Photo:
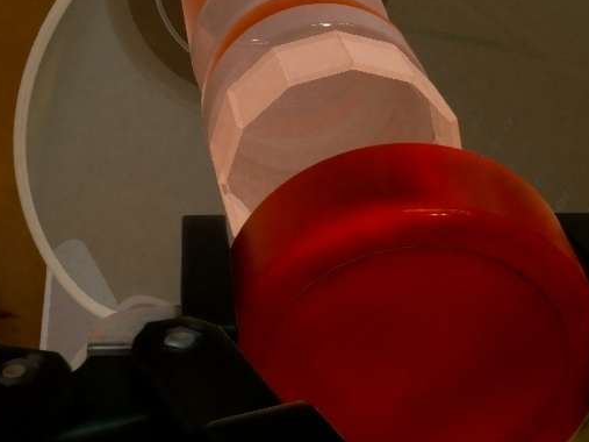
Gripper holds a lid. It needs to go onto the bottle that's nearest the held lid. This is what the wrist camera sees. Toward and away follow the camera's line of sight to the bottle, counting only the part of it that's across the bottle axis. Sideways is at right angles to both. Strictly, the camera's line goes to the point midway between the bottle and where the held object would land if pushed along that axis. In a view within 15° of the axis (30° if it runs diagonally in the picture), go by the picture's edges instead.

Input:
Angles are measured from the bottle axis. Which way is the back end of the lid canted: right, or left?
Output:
It's canted left.

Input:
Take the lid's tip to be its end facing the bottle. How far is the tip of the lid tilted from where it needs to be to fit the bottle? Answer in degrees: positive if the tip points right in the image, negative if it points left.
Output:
+5°

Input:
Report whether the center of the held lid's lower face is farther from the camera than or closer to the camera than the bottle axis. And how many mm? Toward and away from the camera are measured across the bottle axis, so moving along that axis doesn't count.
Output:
Closer, 2.4 mm

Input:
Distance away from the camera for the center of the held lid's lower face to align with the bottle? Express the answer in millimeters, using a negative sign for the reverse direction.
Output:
2.4

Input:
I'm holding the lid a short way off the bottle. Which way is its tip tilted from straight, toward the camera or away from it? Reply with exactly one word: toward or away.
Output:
away

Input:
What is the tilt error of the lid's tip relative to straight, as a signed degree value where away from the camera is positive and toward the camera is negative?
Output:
+3°
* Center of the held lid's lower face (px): (394, 295)
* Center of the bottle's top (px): (343, 178)
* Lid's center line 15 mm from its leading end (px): (410, 357)
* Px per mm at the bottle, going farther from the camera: 4.4
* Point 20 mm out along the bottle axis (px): (367, 235)

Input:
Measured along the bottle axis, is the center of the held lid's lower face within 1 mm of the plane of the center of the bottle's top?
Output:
No
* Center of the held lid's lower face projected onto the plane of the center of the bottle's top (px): (340, 168)
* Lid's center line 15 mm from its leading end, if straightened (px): (421, 358)
